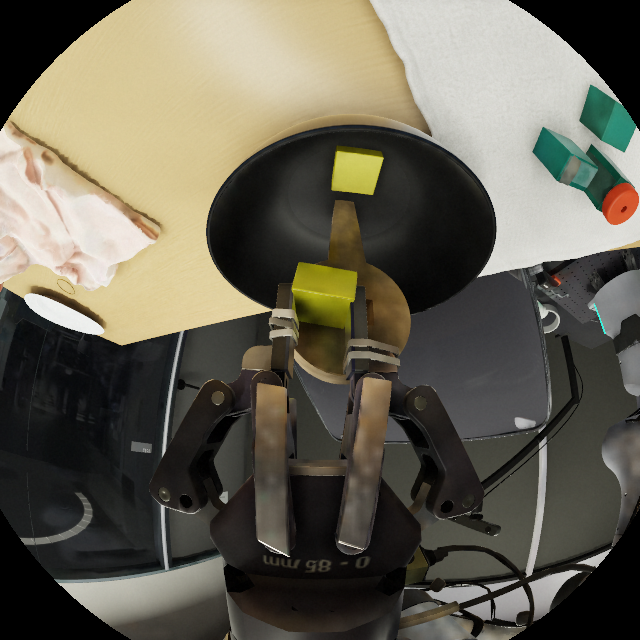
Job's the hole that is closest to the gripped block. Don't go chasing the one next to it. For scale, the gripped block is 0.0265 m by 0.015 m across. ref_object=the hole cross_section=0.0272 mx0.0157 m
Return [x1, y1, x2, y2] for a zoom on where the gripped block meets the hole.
[230, 220, 410, 400]
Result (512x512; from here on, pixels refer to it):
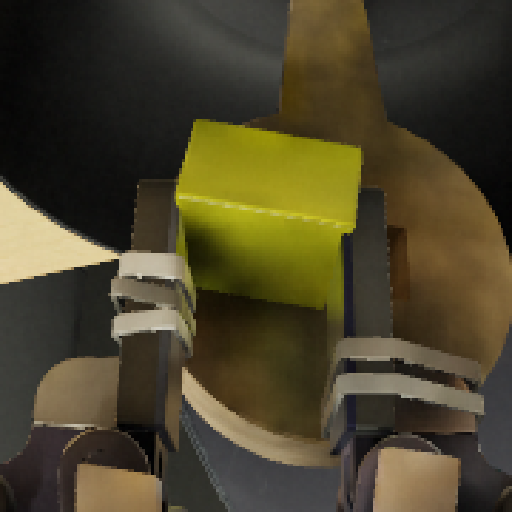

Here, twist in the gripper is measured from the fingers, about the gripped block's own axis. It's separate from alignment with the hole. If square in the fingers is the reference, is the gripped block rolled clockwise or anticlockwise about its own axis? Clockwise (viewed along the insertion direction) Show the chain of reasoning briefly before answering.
Across its leading end, its midline runs from (186,249) to (328,275)
Square in the fingers, that would run from (185,258) to (329,266)
So it's rolled about 8° clockwise
Answer: Clockwise

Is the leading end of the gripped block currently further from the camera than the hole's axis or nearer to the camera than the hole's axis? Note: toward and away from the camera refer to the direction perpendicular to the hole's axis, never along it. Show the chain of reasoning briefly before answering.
Leading end at (257,262), hole at (339,258)
Gap along the axis ≈ 2.0 mm
Pushed straight in, it lands at (257,267)
Its miss has a component of 31.1 px nearer to the camera
Scale that way ≈ 4.77 px/mm
Offset = 31.1 / 4.77 = 6.5 mm
Answer: Nearer

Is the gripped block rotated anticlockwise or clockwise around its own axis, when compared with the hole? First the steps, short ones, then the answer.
Across its leading end, its midline runs from (186,249) to (328,275)
Matched to the hole, that would run from (185,258) to (329,266)
So it's rolled about 8° clockwise
Answer: Clockwise

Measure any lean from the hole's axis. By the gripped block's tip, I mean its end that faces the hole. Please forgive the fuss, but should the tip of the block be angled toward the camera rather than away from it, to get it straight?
No

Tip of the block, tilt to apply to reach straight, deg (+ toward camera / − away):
-2°

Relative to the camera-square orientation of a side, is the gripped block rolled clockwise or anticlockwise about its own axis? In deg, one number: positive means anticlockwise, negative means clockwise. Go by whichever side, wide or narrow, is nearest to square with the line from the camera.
-1
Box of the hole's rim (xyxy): [266, 217, 410, 300]
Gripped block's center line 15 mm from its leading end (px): (264,220)
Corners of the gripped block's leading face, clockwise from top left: (195,215), (333,240), (324,311), (178,286)
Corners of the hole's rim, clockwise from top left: (268,217), (405,226), (410,300), (266,292)
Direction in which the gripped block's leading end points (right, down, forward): [-0.07, 0.44, 0.90]
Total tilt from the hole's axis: 2°
